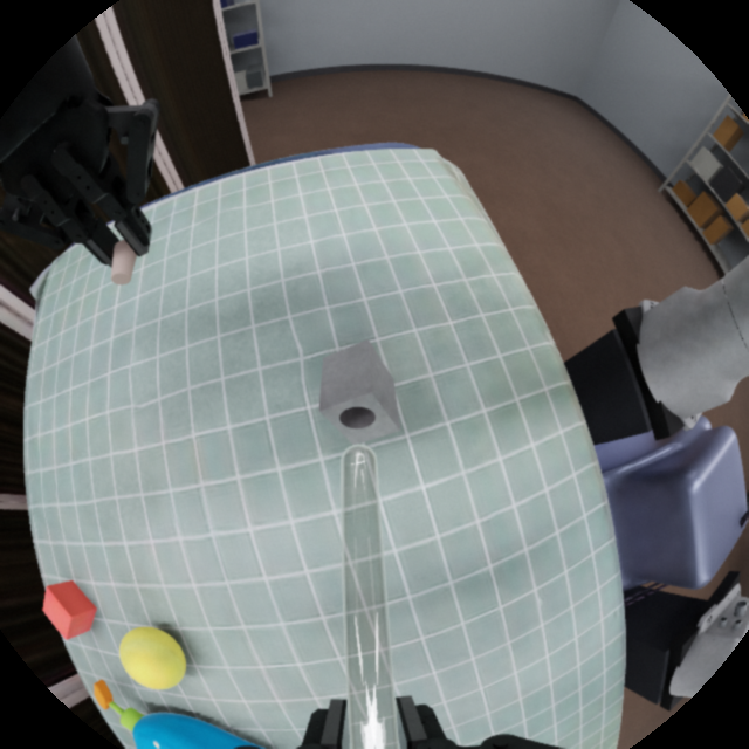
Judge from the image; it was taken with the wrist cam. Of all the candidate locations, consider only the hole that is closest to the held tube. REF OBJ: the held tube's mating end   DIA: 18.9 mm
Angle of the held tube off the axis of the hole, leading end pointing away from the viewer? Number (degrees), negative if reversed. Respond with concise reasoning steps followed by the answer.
If it were straight, the held tube would be seen about 58° from end-on
It's seen about 58° from end-on
Its tail end leans 58 - 58 = 0°
Answer: 0
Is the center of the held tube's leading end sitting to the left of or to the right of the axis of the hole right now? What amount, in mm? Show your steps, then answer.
Leading end at (358, 446), hole at (357, 418)
Gap along the axis ≈ 21.1 mm
Pushed straight in, it lands at (357, 416)
Its miss has a component of 0.2 px to the left
Scale that way ≈ 1.71 px/mm
Offset = 0.2 / 1.71 = 0.1 mm
Answer: Left, 0.1 mm
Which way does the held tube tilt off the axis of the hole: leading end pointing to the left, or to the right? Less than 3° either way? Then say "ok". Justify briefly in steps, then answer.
Leading end at (358, 446)
50 mm back along its center line: (361, 536)
If it were straight, that would be at (362, 536)
The difference has a component of 0.3 px to the left
At about 2.18 px/mm, that's 0.3 / 2.18 = 0.1 mm
Its tail end leans asin(0.1 / 50) = 0° that way
Answer: ok
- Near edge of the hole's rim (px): (357, 406)
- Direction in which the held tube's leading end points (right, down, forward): [-0.06, -0.71, 0.71]
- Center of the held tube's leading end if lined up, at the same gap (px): (358, 448)
